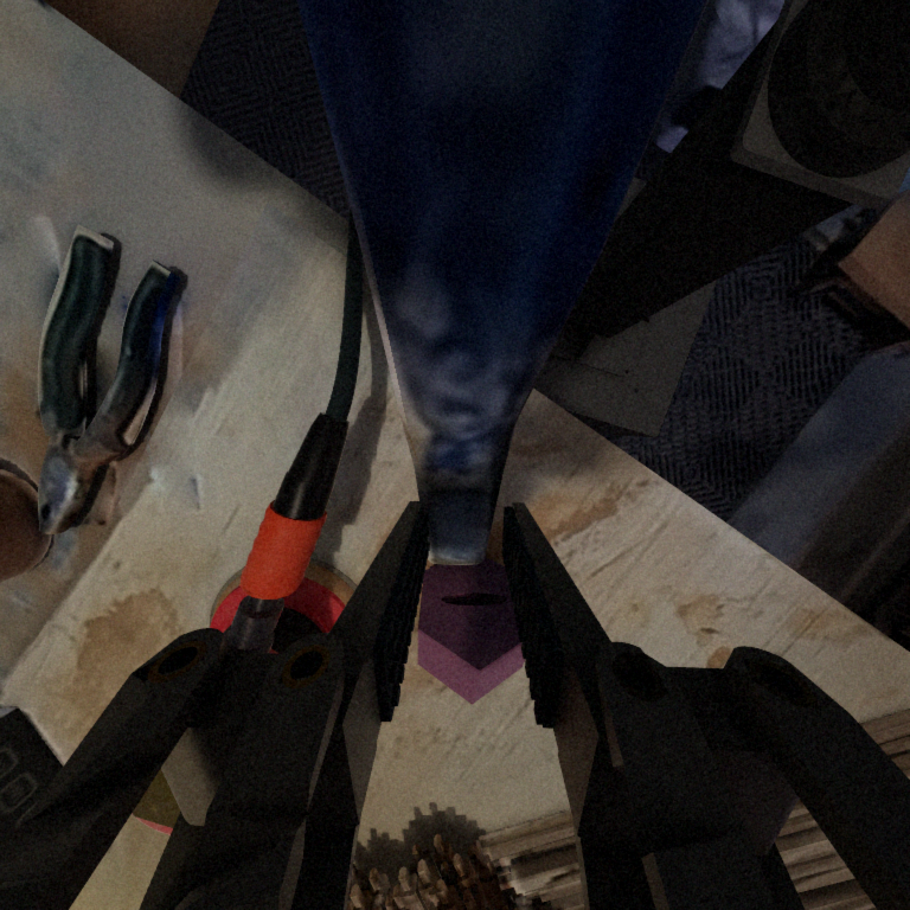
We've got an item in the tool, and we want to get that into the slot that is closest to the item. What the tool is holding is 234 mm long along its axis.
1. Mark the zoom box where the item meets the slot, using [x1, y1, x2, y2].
[310, 360, 600, 650]
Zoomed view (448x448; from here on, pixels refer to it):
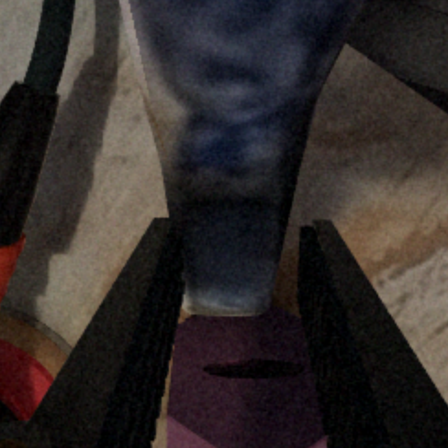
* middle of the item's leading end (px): (225, 314)
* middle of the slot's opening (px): (255, 368)
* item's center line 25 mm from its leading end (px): (228, 284)
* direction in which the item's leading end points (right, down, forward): [-0.04, 0.64, 0.77]
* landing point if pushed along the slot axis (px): (223, 332)
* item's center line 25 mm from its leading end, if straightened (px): (230, 258)
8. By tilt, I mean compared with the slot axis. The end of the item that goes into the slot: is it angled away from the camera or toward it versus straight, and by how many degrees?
Away from the camera, 20°
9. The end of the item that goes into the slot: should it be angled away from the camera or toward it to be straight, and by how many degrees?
Toward the camera, 20°
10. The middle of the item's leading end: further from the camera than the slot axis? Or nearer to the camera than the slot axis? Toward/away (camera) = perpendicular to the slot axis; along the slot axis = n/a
further
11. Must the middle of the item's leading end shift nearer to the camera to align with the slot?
yes
